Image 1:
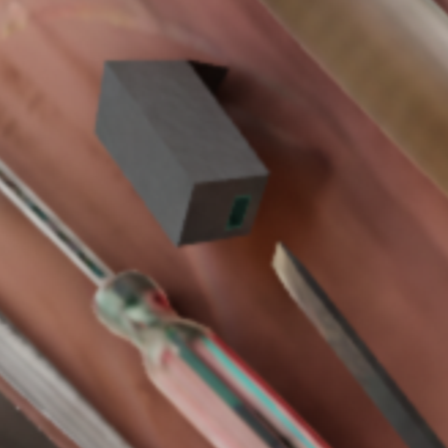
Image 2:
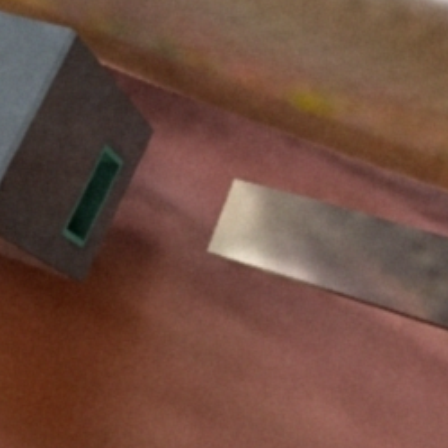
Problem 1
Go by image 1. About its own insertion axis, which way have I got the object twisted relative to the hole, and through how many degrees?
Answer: Counterclockwise, through 4 degrees.
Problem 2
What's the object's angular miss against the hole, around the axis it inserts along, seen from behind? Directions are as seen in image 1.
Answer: 4 degrees counterclockwise
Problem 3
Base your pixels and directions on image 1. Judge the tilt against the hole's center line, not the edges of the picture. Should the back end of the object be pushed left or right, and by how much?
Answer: Left, 2°
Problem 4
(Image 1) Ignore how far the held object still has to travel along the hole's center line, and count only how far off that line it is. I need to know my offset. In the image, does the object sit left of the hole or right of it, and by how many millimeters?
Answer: Right of it, 1.7 mm
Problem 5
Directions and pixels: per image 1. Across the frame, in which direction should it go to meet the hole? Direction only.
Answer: left
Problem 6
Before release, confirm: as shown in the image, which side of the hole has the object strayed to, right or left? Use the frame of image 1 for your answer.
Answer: Right
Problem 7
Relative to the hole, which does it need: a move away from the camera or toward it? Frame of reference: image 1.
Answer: away
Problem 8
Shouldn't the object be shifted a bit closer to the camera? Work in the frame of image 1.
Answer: No
